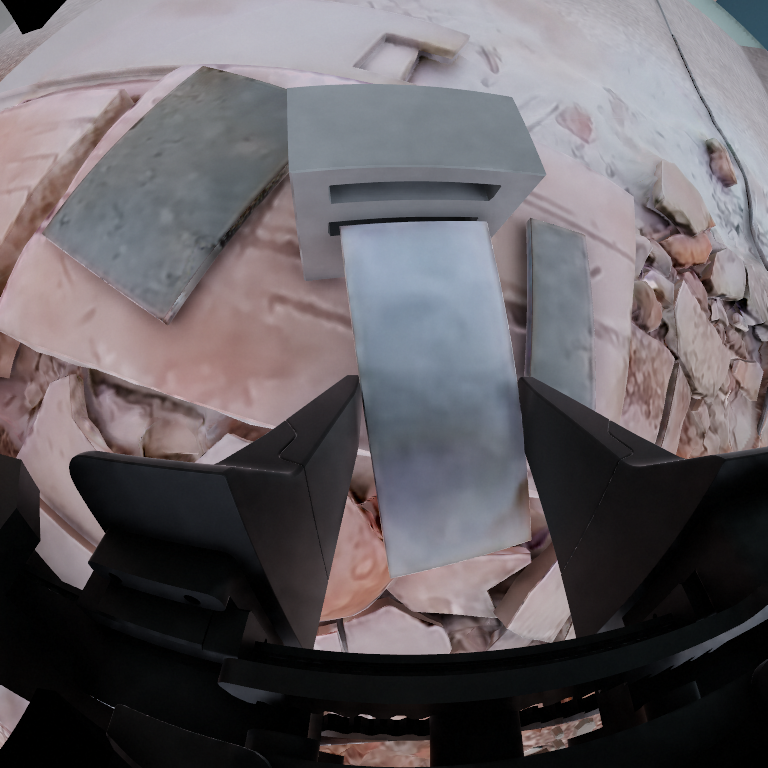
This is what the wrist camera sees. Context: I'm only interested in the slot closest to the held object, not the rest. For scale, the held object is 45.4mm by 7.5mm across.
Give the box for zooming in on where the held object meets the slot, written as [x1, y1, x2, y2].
[250, 120, 720, 590]
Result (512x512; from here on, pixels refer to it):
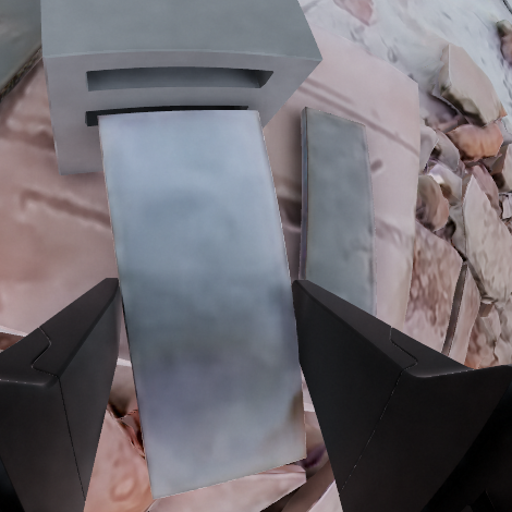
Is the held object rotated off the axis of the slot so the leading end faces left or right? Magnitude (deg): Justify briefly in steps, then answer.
Leading end at (178, 114)
50 mm back along its center line: (208, 292)
If it were straight, that would be at (210, 292)
The difference has a component of 2.0 px left
At about 3.93 px/mm, that's 2.0 / 3.93 = 0.5 mm
Its tail end leans asin(0.5 / 50) = 1° that way, so its leading end points right
Final answer: right, 1°
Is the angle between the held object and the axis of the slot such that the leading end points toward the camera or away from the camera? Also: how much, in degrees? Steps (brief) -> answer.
If it were straight, the held object would be seen about 61° from end-on
It's seen about 63° from end-on
Its tail end leans 63 - 61 = 2° away from the camera, so its leading end points toward the camera
Final answer: toward, 2°
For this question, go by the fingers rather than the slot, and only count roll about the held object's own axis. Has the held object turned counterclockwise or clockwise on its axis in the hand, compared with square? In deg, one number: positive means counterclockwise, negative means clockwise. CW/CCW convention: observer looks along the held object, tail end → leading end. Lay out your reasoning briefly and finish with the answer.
Across its leading end, its midline runs from (97, 121) to (253, 112)
Square in the fingers, that would run from (98, 126) to (256, 108)
So it's rolled about 8° clockwise
Final answer: -8
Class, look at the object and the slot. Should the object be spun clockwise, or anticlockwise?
clockwise
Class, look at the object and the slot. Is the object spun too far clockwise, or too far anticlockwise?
anticlockwise
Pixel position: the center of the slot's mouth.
(168, 113)
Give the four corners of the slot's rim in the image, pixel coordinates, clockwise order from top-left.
(84, 111), (249, 105), (239, 119), (84, 126)
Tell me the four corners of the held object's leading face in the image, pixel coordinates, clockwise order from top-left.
(97, 114), (257, 107), (249, 118), (98, 127)
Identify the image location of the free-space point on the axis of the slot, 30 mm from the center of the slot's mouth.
(186, 214)
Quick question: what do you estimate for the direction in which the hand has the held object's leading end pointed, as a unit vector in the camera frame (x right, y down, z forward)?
[-0.14, -0.99, 0.07]
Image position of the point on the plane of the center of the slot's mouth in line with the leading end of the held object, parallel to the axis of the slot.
(178, 112)
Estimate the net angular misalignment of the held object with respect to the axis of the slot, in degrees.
1°
